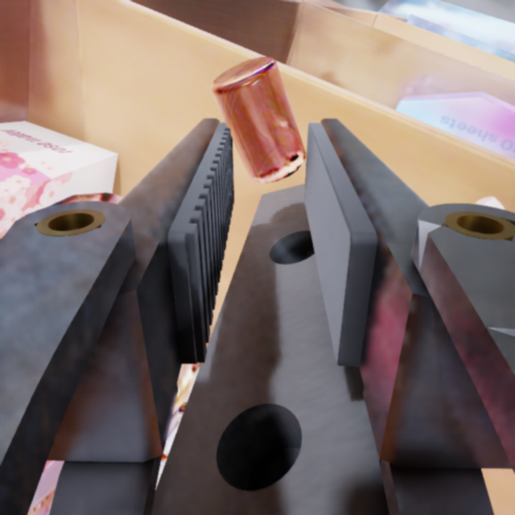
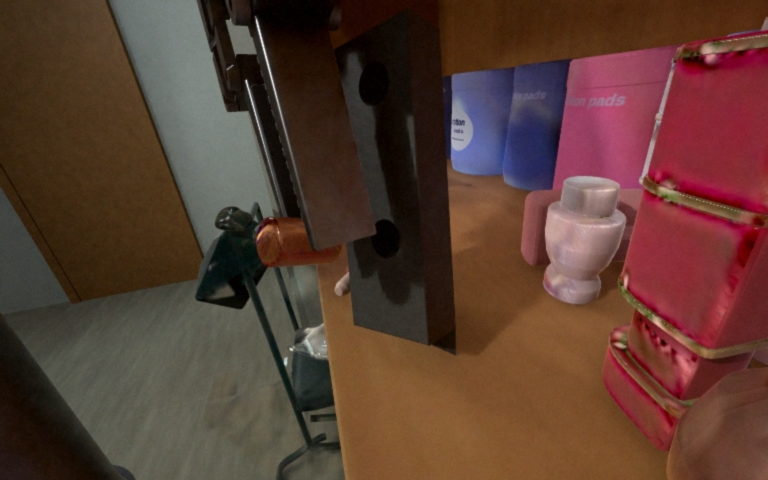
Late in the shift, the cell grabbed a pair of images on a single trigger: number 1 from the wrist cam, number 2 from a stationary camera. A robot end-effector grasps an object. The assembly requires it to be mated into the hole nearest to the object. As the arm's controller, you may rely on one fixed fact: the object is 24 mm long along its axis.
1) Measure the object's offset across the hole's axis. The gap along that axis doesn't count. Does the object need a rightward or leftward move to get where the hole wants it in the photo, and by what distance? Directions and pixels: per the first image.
Leftward, 3.0 mm
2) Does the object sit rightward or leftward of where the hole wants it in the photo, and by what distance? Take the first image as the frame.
Rightward, 3.0 mm
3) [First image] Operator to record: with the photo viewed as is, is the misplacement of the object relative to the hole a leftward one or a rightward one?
Rightward
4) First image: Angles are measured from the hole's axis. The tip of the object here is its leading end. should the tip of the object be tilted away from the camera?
no
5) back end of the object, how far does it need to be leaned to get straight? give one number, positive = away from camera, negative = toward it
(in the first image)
+8°
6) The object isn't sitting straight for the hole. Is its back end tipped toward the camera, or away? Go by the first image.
Toward
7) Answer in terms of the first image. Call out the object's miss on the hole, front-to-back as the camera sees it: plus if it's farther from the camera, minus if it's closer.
-3.5 mm
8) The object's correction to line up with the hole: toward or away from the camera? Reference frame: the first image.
Away
